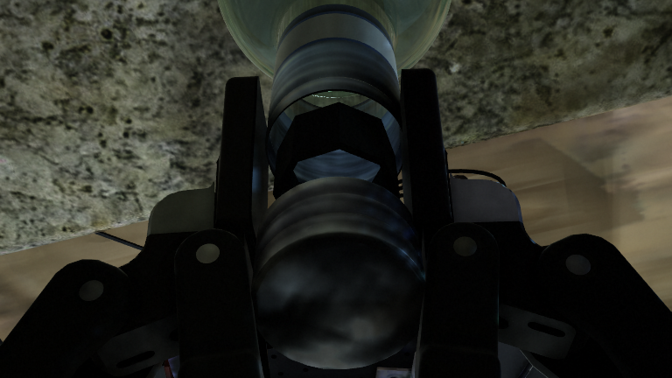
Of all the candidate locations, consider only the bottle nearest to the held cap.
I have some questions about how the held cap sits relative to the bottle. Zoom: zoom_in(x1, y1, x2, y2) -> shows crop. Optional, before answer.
zoom_in(240, 80, 520, 360)
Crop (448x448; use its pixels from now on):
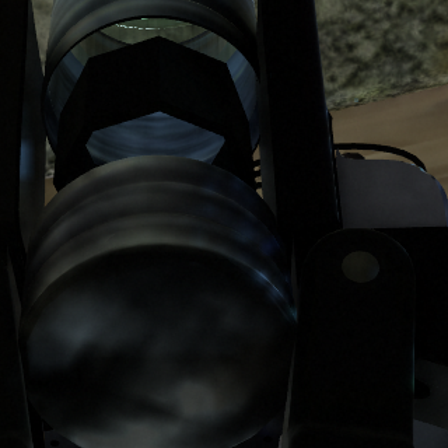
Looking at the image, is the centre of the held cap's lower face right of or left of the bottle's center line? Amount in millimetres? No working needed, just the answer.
Right, 0.1 mm
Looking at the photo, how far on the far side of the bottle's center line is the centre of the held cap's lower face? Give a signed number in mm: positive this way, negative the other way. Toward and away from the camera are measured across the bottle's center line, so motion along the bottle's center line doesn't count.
3.1
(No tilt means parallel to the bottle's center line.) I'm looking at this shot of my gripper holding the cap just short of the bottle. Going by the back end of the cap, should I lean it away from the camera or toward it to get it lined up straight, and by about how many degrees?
Away from the camera, 2.4°
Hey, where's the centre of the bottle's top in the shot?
(154, 187)
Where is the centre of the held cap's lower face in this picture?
(156, 259)
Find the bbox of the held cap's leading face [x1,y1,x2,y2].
[27, 150, 284, 356]
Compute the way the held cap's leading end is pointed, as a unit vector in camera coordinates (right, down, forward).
[-0.02, -0.55, 0.83]
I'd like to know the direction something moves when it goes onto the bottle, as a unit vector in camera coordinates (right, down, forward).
[0.00, -0.59, 0.81]
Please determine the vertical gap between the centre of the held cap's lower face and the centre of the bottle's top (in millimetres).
9.8 mm
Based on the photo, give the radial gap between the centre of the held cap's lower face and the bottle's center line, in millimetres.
3.1 mm
